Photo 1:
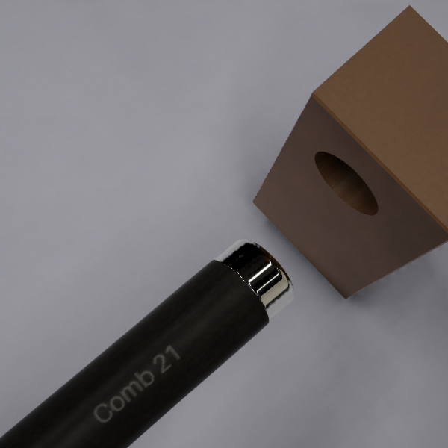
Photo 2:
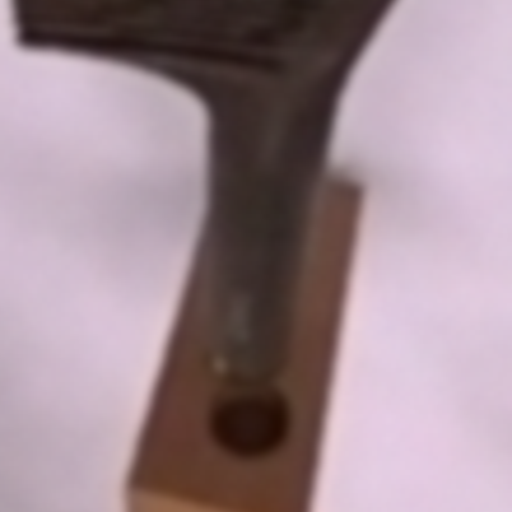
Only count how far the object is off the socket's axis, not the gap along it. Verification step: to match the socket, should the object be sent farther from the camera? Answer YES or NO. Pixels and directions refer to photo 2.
NO
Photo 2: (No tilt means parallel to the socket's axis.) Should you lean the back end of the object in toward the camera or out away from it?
away
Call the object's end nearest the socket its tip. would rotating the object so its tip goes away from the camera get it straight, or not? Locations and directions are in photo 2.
no
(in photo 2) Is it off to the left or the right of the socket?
left
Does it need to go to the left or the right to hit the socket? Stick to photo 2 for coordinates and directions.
right
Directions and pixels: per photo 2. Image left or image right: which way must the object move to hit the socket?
Image right
